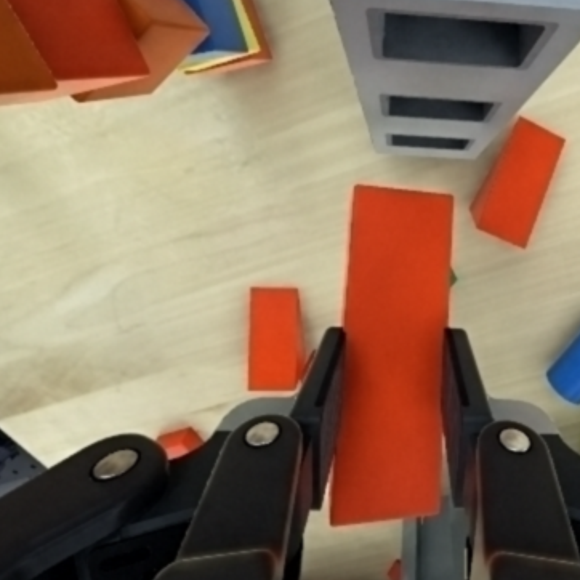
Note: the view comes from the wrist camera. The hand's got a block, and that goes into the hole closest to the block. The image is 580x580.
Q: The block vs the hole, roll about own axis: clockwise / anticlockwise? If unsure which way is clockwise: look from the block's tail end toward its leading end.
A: Clockwise

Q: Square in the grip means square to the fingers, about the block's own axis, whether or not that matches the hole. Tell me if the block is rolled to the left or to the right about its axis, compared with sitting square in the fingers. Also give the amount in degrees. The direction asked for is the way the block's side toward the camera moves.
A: 12° right

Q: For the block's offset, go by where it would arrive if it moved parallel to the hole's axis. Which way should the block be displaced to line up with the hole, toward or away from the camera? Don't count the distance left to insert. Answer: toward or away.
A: away

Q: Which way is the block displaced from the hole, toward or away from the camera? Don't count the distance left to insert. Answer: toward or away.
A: toward

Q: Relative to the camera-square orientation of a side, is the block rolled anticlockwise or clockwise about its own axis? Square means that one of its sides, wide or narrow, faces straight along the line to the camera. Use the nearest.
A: Clockwise

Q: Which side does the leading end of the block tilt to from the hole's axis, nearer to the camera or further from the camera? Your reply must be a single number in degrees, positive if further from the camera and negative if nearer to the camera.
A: 4

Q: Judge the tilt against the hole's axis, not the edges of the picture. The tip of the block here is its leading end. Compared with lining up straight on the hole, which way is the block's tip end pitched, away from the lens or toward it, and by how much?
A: Away from the lens, 4°

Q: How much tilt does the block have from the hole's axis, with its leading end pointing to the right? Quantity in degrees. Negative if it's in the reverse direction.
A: 0

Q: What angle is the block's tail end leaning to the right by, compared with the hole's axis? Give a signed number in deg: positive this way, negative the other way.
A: 0

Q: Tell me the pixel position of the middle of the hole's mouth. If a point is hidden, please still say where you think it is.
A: [438, 109]

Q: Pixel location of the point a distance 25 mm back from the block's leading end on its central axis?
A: [396, 276]

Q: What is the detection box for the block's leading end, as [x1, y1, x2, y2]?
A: [350, 183, 455, 202]

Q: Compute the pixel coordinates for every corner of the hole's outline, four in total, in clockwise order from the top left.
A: [386, 95], [495, 103], [482, 121], [388, 115]

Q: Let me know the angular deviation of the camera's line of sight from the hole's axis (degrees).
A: 70

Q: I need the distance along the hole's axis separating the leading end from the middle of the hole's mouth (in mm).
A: 27.2

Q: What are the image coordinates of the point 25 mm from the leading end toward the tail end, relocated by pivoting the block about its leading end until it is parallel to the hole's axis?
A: [397, 276]

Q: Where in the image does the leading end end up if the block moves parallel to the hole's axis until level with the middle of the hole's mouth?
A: [405, 104]
